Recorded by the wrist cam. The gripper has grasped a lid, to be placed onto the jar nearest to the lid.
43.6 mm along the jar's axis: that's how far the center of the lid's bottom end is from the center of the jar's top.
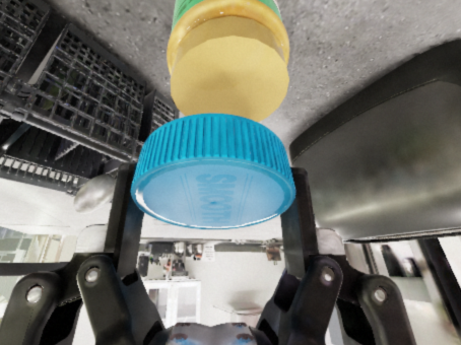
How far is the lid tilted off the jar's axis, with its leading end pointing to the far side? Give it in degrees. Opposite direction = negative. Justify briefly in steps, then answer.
Leading end at (214,168)
20 mm back along its center line: (213,204)
If it were straight, that would be at (214,206)
The difference has a component of 1.8 px to the near side
At about 0.6 px/mm, that's 1.8 / 0.6 = 3.0 mm
Its tail end leans asin(3.0 / 20) = 9° that way, so its leading end points to the far side
=> 9
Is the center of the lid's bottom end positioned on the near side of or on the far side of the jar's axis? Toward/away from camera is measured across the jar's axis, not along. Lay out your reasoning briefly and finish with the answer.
Leading end at (214,168), jar at (228,94)
Gap along the axis ≈ 43.6 mm
Pushed straight on, it lands at (213,103)
Its miss has a component of 7.9 px to the far side
Scale that way ≈ 1.26 px/mm
Offset = 7.9 / 1.26 = 6.3 mm
=> Far side
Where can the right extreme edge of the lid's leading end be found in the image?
(284,166)
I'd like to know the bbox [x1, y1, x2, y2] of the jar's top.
[169, 36, 288, 129]
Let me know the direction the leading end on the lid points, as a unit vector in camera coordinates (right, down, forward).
[0.00, -0.82, 0.57]
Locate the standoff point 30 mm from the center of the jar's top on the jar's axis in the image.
(231,138)
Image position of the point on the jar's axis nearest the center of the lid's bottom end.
(232,161)
